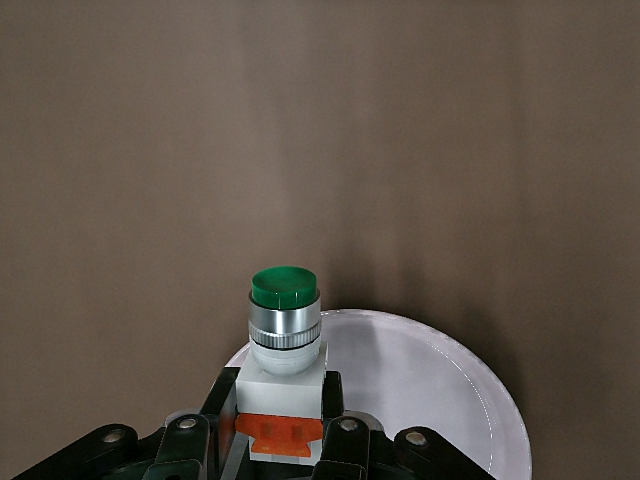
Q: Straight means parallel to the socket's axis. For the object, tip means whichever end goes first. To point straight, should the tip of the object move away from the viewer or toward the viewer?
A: toward

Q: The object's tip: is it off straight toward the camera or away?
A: Away, by 11°.

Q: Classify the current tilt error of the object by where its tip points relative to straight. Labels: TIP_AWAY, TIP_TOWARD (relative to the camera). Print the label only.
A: TIP_AWAY

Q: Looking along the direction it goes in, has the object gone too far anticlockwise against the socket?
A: No

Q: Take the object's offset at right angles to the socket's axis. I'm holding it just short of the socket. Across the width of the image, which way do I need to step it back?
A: To the left.

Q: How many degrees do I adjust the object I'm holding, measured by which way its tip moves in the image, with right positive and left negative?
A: 7°

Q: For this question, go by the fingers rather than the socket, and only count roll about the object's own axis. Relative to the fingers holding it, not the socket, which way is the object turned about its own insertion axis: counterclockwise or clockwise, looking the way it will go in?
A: Clockwise

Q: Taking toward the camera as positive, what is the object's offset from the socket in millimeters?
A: 14.7 mm

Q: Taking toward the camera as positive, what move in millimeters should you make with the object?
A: -14.7 mm
